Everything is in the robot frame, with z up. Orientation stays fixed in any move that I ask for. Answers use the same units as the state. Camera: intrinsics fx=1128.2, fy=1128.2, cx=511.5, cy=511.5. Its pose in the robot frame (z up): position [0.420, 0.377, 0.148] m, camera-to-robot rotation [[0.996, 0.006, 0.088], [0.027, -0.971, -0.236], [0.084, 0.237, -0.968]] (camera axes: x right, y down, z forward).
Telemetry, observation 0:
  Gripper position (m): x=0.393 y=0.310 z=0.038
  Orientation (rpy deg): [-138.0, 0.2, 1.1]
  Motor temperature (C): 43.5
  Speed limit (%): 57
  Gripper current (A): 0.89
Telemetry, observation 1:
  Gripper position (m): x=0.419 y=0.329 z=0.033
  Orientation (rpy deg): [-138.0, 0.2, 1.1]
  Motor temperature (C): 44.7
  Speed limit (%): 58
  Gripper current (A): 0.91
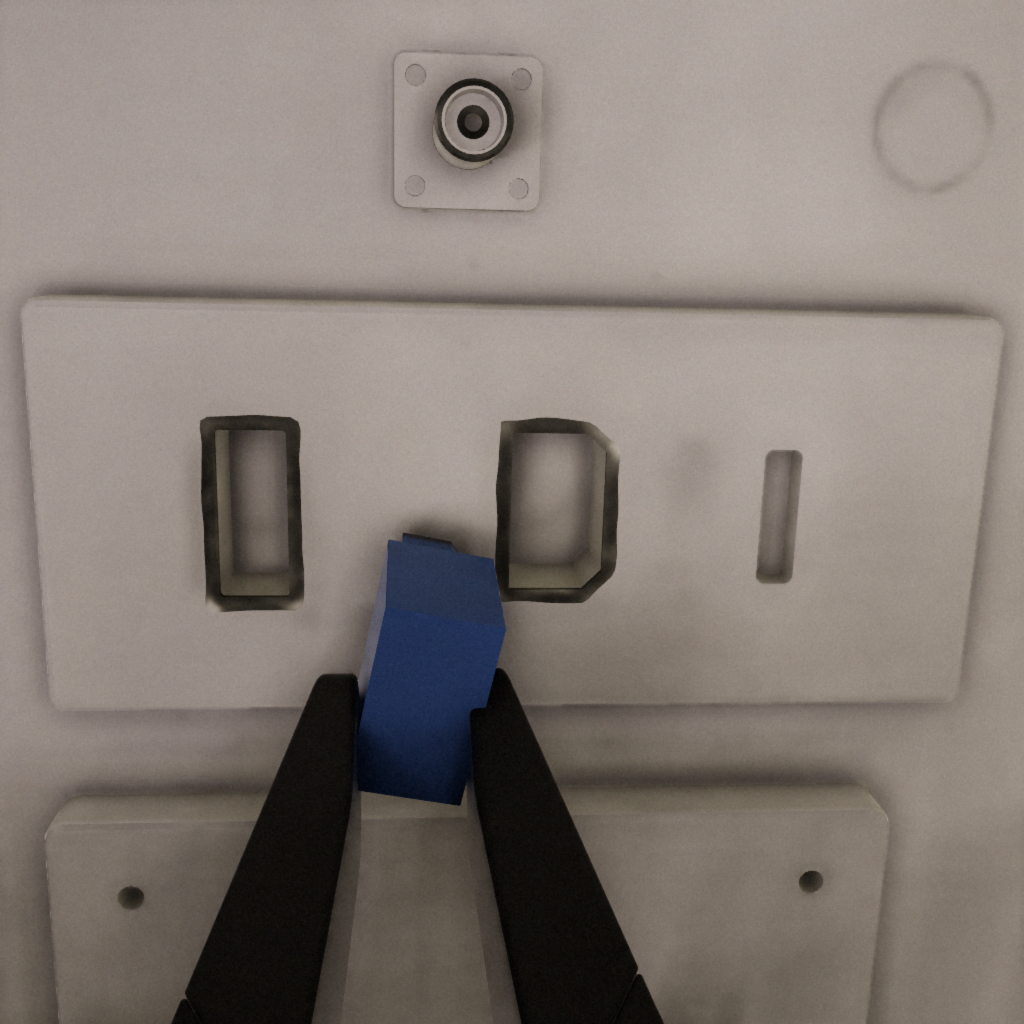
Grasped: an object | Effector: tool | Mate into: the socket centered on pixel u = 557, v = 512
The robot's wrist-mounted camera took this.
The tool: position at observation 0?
x=0.393 y=0.310 z=0.038
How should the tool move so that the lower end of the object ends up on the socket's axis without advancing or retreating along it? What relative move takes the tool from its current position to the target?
x=0.017 y=0.011 z=0.000
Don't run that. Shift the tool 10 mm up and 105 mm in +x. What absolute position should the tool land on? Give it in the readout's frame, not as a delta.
x=0.524 y=0.329 z=0.043
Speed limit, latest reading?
58%
